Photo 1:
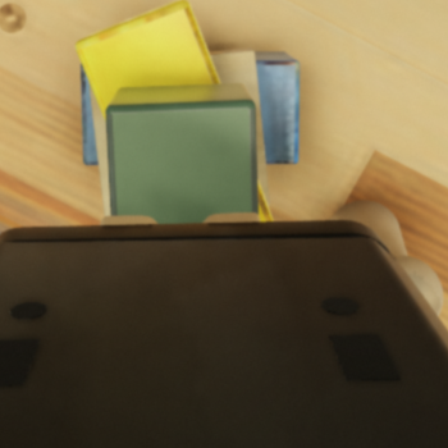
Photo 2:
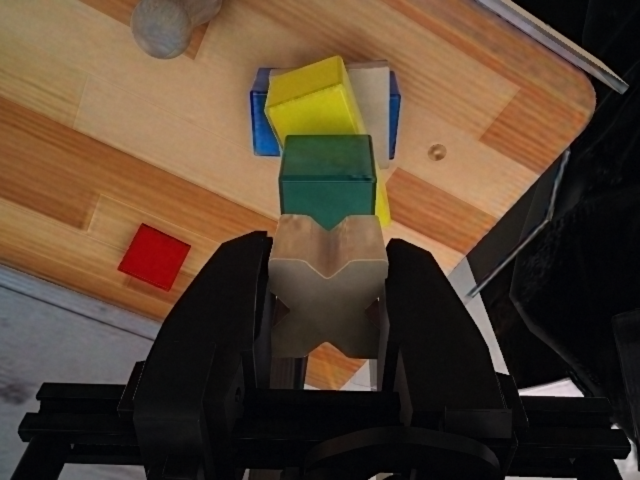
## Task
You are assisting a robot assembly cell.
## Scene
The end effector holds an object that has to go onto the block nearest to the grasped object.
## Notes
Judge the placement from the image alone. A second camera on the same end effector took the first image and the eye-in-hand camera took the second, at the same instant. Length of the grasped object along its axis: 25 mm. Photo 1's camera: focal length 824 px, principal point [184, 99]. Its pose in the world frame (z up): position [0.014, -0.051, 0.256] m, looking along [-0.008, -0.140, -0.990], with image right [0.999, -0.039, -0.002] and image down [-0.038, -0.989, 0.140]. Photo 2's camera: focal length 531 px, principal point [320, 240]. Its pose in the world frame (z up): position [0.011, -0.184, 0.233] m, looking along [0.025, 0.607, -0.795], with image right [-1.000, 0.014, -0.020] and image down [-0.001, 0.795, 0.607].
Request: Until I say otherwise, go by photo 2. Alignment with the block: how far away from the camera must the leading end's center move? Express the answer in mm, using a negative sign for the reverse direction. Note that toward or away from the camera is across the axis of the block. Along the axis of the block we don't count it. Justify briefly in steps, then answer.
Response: Photo 2: leading end at [328, 259], block at [327, 218]
Photo 1: leading end at [181, 280], block at [183, 175]
Let g be the gap along the axis, d the offset away from photo 2's camera, and s the offset to the right in photo 2
s ≈ 0.3 mm
In photo 2 it looks 10.3 mm out along the axis: 0.57 g + 0.82 d = 10.3
In photo 1 it looks 16.8 mm out along the axis: 0.23 g - 0.97 d + 0.04 s = 16.8
Solving: g = 32.0 mm, d = -9.7 mm
So: 9.7

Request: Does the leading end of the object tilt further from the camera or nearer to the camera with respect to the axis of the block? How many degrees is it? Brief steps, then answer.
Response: If it were straight, the object would be seen about 39° from end-on
It's seen about 26° from end-on
Its rear end leans 39 - 26 = 13° nearer to the camera, so its leading end points further from the camera
So: further, 13°
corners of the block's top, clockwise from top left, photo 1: [104, 106], [256, 100], [260, 244], [111, 249]
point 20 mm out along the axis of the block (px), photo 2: [327, 259]
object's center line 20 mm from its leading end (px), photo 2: [327, 299]
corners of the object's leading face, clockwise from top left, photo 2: [278, 212], [379, 214], [374, 302], [280, 300]
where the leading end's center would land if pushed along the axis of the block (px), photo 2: [328, 192]
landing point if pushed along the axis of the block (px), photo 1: [182, 223]

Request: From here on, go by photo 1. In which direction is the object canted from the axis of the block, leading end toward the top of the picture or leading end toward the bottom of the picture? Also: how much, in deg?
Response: up, 13°

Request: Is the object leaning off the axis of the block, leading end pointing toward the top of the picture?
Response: yes
